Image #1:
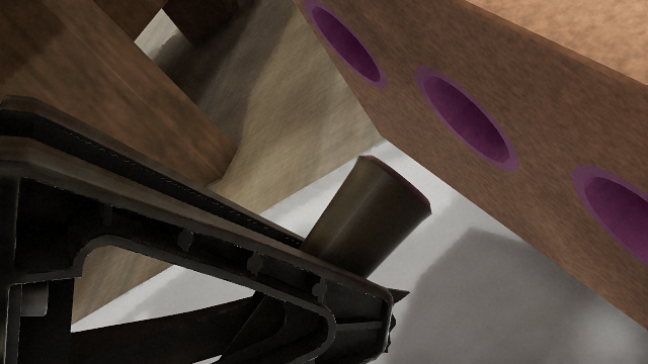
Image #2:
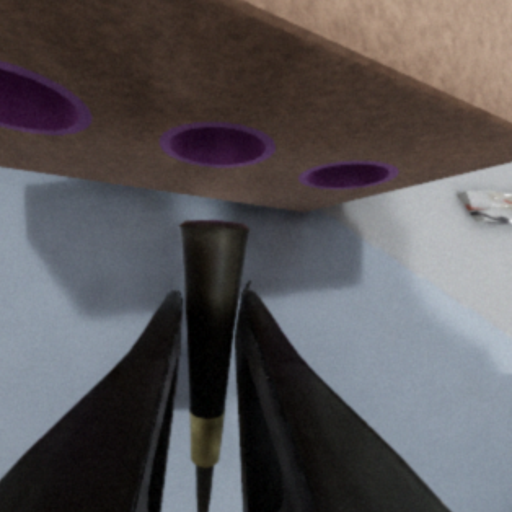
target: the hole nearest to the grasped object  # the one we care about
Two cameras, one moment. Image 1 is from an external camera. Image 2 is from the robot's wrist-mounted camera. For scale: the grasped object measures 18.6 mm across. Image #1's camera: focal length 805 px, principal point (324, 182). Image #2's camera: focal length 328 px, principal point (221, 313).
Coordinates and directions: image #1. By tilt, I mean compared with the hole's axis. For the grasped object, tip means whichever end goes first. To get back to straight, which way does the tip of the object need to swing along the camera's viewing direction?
Away from the camera
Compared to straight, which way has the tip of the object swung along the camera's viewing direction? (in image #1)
Toward the camera
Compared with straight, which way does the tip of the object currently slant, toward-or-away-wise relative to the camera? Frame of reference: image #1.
Toward the camera
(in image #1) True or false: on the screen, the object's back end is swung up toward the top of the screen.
False
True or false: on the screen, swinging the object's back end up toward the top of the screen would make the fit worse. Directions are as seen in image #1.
False
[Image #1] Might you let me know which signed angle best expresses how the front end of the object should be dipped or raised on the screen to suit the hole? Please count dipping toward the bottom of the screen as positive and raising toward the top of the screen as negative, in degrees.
+7°
